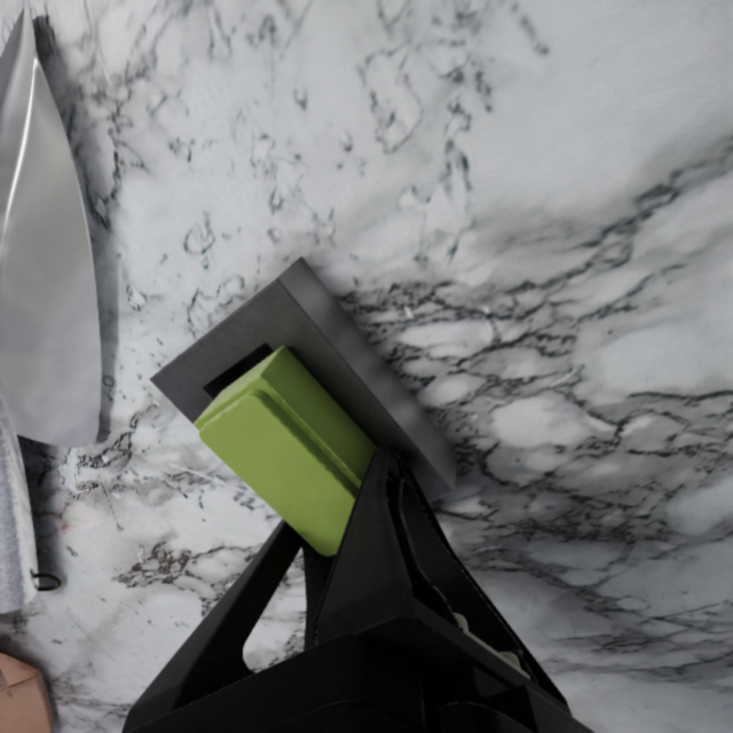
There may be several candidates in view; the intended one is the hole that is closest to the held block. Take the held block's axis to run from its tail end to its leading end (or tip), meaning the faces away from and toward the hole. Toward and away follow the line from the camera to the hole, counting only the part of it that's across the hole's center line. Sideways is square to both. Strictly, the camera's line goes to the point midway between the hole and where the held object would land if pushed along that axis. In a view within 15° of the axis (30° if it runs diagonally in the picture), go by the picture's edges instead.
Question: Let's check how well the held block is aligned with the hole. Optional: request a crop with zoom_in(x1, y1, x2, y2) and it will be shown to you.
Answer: zoom_in(100, 220, 480, 600)
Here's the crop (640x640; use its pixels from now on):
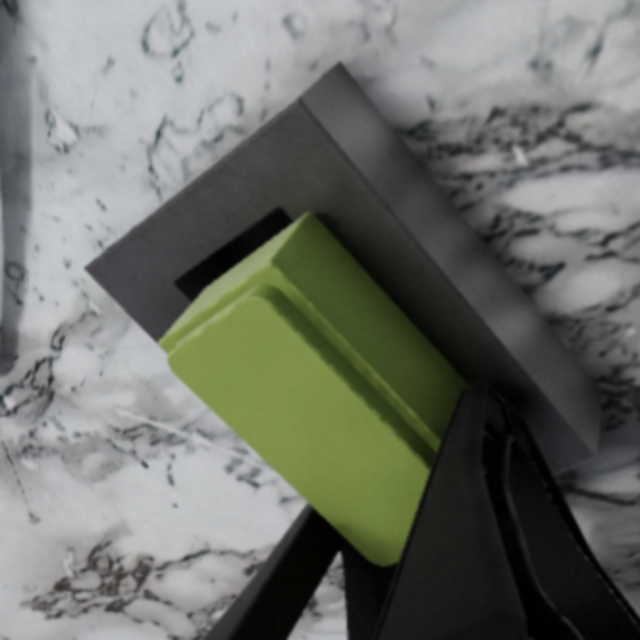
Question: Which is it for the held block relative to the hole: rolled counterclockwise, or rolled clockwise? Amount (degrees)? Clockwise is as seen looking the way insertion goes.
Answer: Counterclockwise, 2°
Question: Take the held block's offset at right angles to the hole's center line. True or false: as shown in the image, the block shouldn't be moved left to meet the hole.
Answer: False
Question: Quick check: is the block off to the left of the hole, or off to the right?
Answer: It's off to the right.
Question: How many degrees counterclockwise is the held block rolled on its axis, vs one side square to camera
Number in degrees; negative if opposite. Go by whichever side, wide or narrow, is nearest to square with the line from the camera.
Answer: -27
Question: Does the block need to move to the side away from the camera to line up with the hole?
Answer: Yes
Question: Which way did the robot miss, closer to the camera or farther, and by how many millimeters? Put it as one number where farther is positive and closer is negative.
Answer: -5.1 mm
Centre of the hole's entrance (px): [329, 361]
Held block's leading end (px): [363, 365]
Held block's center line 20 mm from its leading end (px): [330, 432]
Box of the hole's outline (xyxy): [172, 205, 483, 490]
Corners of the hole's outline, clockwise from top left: [172, 282], [279, 205], [483, 439], [370, 490]
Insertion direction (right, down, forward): [0.21, -0.48, 0.85]
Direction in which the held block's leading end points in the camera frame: [0.21, -0.49, 0.85]
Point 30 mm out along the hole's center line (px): [271, 464]
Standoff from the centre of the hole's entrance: 1.8 mm
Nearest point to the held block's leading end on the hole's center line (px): [326, 366]
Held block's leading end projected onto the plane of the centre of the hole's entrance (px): [365, 359]
